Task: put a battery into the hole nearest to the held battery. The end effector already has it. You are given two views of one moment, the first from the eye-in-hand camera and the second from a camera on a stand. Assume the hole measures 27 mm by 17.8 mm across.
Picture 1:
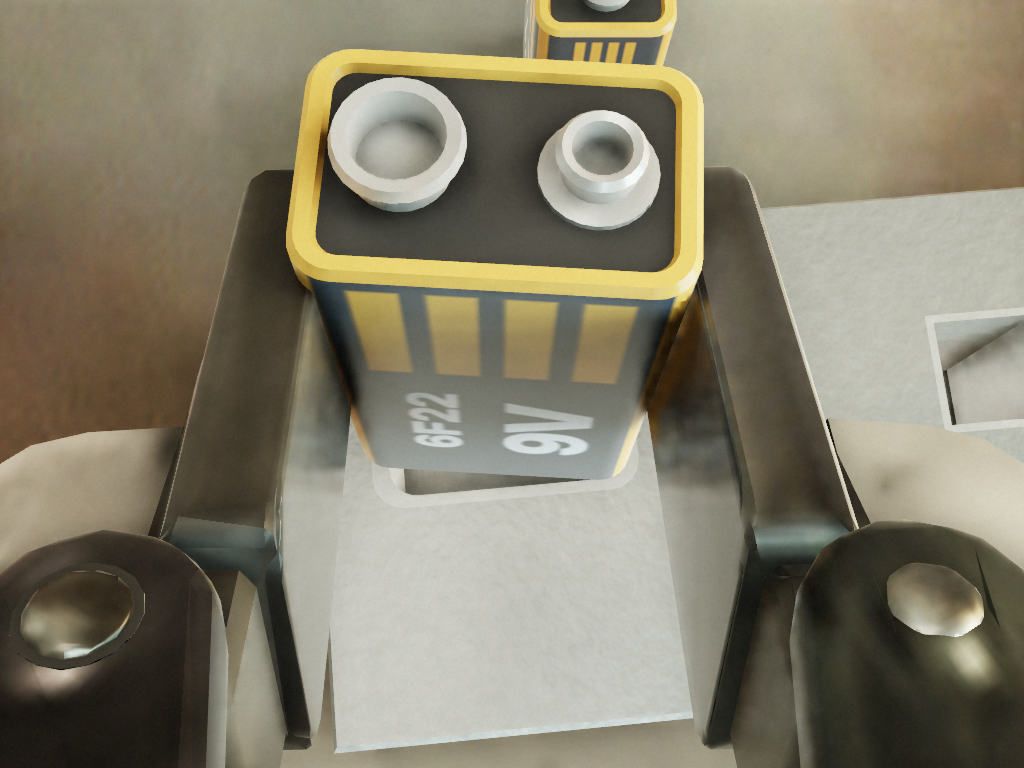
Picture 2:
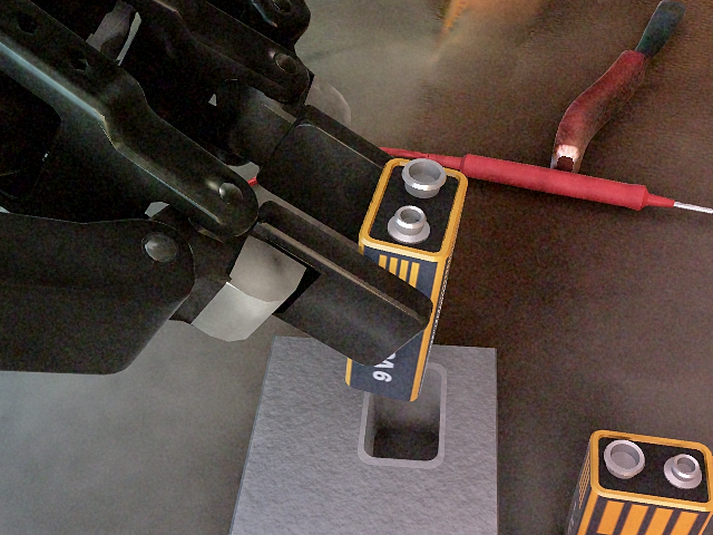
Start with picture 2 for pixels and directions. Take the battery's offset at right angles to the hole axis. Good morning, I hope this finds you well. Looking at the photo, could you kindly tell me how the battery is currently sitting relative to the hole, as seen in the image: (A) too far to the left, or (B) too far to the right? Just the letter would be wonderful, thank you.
A

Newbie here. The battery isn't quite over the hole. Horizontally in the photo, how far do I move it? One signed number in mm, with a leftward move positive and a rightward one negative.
-2.6 mm

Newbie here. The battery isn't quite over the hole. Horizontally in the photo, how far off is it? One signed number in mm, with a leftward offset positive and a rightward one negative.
+2.6 mm

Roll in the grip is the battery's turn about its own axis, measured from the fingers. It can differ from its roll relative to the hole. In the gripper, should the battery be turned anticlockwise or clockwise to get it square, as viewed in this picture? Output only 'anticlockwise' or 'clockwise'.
anticlockwise

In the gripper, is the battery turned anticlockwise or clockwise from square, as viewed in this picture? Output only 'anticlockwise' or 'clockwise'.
clockwise

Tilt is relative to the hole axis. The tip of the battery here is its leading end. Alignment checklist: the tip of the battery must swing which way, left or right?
right

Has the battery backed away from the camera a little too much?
Yes

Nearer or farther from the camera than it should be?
farther

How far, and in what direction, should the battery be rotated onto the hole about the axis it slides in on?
8.6 degrees counterclockwise

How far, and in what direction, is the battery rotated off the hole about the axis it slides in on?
8.6 degrees clockwise
